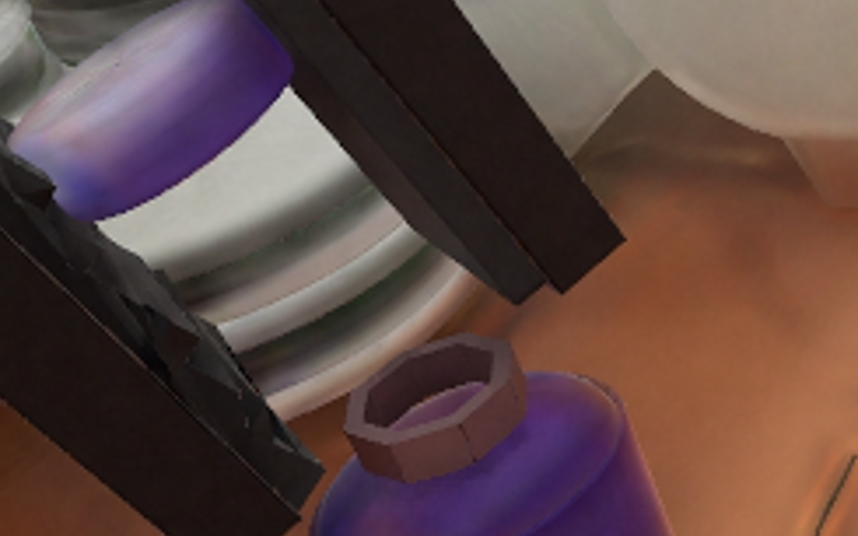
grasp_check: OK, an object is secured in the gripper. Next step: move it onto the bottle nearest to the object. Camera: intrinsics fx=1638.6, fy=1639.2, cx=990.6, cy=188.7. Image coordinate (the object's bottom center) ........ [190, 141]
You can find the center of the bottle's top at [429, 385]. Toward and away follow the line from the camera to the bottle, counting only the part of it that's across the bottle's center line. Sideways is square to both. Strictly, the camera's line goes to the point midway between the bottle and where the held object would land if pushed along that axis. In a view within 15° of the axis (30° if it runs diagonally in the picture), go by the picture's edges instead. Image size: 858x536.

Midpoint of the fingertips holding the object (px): [373, 341]
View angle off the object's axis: 75°
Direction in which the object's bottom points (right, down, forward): [0.43, 0.73, 0.53]
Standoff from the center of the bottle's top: 23.8 mm
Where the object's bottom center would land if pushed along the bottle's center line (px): [328, 404]
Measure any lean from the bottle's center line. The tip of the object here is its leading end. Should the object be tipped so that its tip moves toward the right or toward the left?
Its tip should move toward the left.
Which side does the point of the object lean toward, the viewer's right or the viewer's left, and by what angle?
The viewer's right, 14°
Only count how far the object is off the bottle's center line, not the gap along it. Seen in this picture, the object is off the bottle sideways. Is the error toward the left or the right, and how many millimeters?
Toward the left, 7.1 mm
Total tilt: 15°
